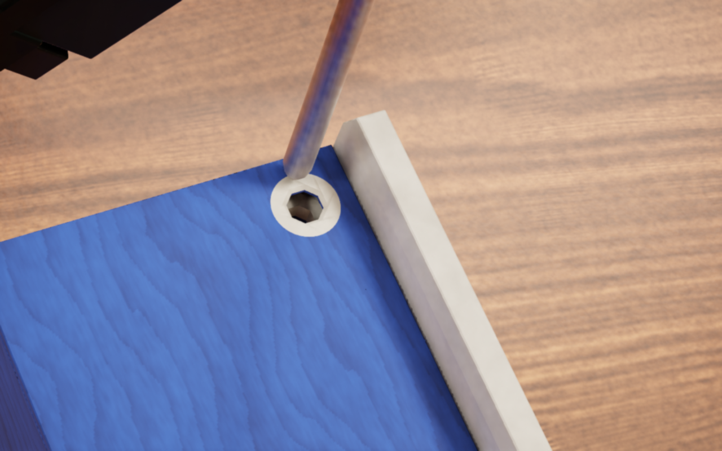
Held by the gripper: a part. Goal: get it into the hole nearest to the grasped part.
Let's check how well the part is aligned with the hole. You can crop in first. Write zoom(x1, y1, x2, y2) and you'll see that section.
zoom(220, 100, 380, 260)
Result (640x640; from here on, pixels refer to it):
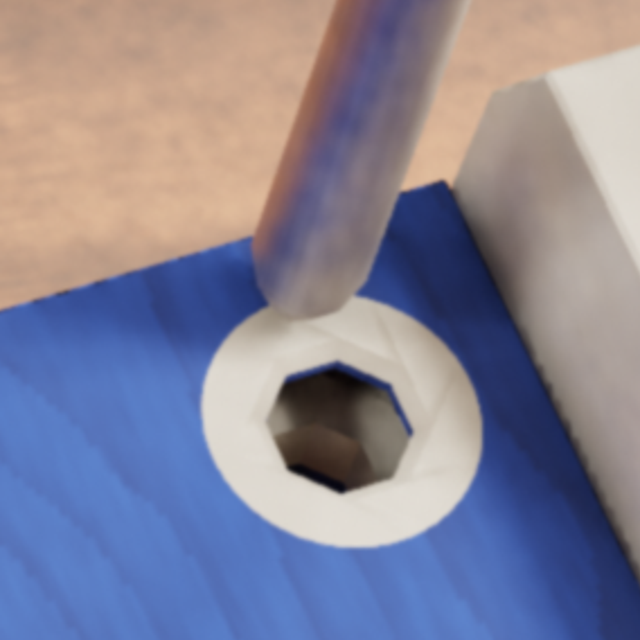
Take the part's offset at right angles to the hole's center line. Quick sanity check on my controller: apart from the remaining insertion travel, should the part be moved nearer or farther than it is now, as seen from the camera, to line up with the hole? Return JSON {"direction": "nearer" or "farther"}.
{"direction": "nearer"}
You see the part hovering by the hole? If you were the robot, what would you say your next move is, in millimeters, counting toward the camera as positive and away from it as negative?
+5.9 mm
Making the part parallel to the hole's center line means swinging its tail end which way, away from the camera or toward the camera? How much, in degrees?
Away, 1°
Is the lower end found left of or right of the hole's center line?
Left
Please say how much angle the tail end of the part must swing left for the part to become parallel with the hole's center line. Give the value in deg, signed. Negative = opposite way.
-1
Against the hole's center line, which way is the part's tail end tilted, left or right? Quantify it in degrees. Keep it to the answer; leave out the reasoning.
Left, 1°
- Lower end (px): [295, 300]
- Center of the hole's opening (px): [342, 419]
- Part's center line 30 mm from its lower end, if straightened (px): [390, 65]
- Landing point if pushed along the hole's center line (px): [290, 311]
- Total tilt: 1°
